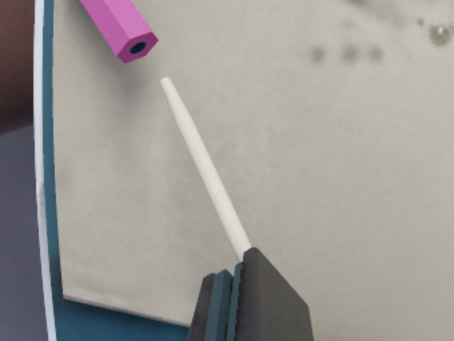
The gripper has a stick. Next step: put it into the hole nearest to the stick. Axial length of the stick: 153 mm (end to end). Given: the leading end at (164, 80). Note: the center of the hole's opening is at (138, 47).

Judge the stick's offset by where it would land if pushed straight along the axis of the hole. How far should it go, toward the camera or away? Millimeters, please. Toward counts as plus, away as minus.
-4.9 mm
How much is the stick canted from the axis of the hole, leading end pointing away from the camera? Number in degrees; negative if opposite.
16
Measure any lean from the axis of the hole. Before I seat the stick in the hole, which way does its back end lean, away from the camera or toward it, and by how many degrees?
Toward the camera, by 16 degrees.
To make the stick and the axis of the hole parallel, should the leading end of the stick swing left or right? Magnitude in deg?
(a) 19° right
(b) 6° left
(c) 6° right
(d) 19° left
b
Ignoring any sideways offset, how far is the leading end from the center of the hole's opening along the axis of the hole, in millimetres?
17.6 mm
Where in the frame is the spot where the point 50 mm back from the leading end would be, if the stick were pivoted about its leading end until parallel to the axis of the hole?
(252, 215)
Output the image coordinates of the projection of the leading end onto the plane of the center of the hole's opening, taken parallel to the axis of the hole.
(137, 39)
